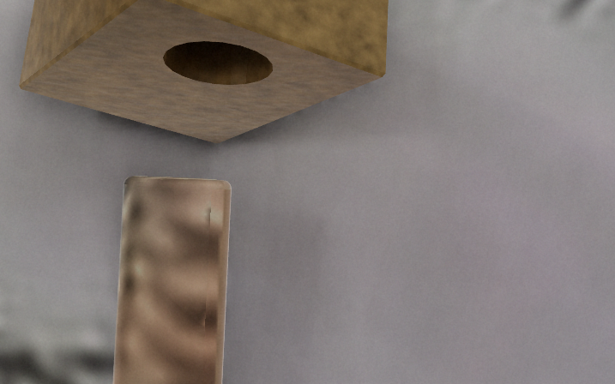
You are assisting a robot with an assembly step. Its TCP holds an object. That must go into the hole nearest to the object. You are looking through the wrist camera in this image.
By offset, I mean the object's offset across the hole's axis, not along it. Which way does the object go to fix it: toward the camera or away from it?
Away from the camera, 3 mm.

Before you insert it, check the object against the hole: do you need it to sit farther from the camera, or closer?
Farther

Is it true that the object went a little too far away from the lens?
No

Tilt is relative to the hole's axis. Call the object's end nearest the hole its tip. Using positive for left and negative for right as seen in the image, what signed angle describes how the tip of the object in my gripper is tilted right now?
3°

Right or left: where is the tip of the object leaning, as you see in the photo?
left

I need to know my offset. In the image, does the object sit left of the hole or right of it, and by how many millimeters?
Left of it, 4 mm

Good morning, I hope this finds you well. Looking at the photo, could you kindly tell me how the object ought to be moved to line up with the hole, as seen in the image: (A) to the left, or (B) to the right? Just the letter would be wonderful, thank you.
B

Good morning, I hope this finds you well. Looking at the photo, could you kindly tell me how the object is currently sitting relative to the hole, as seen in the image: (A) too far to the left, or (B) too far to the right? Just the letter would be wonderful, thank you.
A

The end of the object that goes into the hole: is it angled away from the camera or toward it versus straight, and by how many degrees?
Toward the camera, 16°
